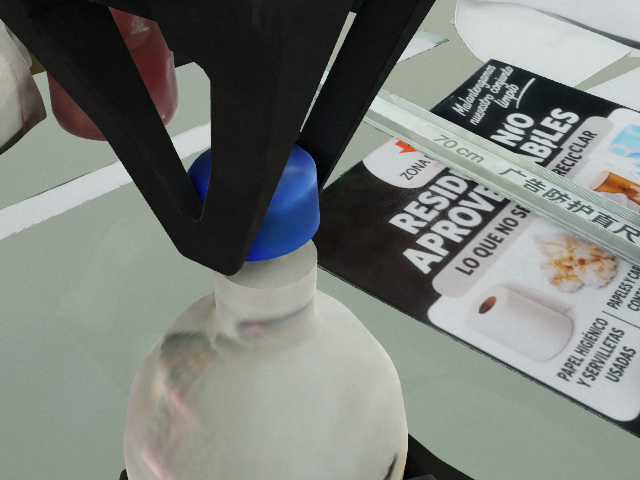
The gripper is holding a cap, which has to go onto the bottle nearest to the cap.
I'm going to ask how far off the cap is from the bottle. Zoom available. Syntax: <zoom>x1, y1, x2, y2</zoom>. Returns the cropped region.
<zoom>150, 150, 370, 370</zoom>
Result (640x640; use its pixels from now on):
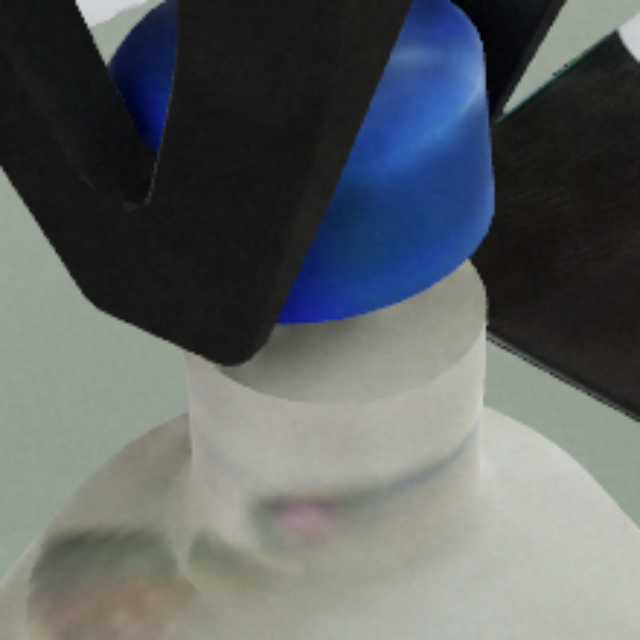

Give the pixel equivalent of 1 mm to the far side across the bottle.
8.1

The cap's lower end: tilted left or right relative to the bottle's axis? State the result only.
Right

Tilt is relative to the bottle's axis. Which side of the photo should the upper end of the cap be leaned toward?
The right.

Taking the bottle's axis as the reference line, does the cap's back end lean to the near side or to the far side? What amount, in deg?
2.7° to the far side

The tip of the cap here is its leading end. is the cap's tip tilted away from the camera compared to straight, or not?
no

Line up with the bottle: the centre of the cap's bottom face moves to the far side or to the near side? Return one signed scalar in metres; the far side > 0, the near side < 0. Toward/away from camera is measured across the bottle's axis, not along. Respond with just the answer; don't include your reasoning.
-0.0015

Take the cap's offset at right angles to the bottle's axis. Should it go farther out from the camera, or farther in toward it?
Farther in toward the camera, 1.5 mm.

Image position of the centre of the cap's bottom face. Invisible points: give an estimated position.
(312, 211)

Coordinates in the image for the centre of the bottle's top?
(335, 301)

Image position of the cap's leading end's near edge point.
(313, 323)

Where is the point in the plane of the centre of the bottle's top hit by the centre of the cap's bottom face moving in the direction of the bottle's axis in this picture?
(314, 290)

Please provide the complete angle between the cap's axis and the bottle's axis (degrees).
6.0
